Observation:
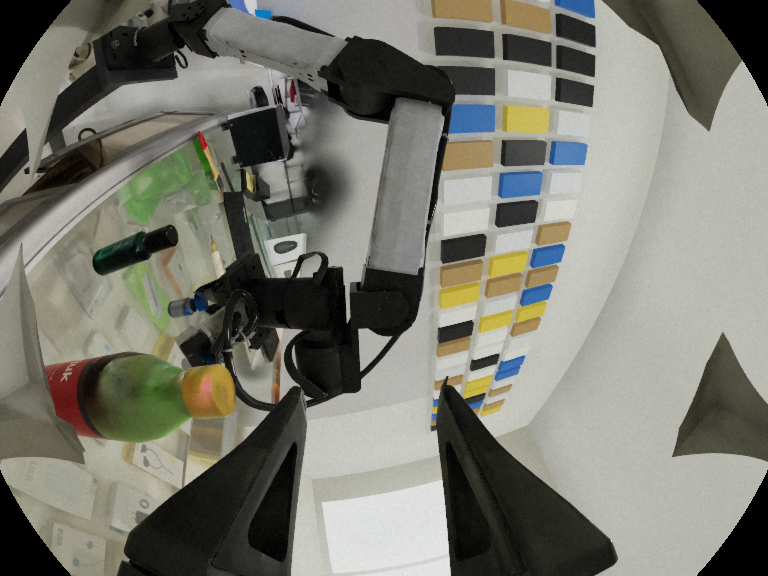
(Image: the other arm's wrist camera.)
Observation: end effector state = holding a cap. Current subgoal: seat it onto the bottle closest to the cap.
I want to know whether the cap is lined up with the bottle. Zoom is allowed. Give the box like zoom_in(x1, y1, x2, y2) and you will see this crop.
zoom_in(140, 240, 240, 340)
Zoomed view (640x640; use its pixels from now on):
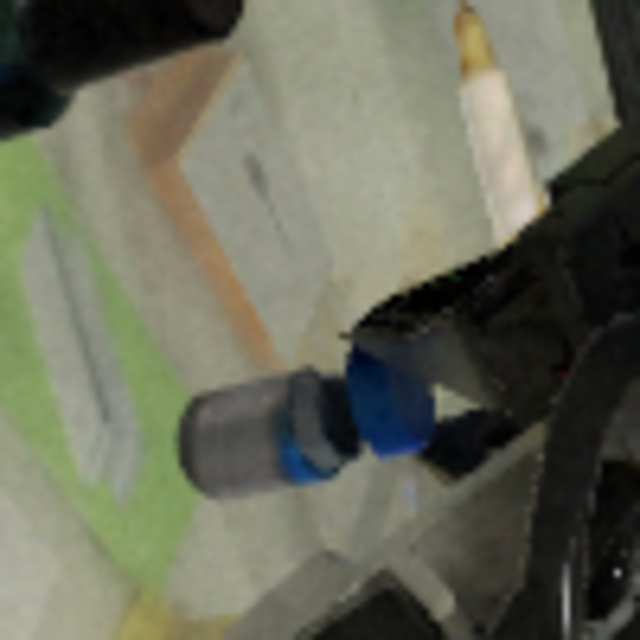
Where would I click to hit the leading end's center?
[373, 399]
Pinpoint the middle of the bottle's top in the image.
[341, 418]
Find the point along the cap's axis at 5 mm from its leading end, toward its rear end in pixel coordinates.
[393, 394]
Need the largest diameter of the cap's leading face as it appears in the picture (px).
122 px
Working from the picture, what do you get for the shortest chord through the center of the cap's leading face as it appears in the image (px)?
47 px
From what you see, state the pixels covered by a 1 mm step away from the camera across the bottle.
2.3
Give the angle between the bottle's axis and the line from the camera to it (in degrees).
57 degrees
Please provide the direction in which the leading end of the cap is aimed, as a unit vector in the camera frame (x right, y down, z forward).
[-0.95, 0.23, -0.20]
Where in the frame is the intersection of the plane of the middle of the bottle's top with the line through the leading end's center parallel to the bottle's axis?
[342, 406]
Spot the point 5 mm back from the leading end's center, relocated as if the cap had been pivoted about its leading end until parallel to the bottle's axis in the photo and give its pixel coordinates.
[392, 395]
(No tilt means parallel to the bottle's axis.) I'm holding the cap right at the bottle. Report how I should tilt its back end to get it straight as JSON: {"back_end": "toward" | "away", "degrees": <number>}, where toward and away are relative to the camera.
{"back_end": "toward", "degrees": 7}
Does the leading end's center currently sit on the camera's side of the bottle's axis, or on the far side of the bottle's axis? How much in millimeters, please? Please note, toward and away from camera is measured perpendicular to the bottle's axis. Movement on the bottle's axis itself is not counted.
Unclear from this view: probably between 5 mm to the camera's side and 6 mm to the far side. I'd look again from closer, or from another side.
